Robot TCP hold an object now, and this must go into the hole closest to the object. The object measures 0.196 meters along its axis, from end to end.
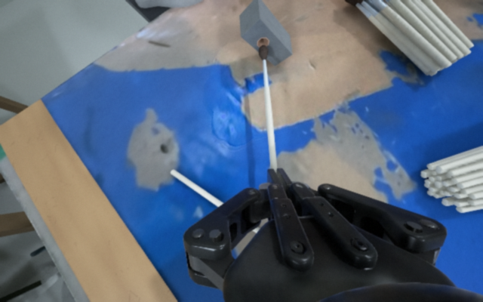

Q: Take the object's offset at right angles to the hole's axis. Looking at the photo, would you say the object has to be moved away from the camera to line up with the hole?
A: No
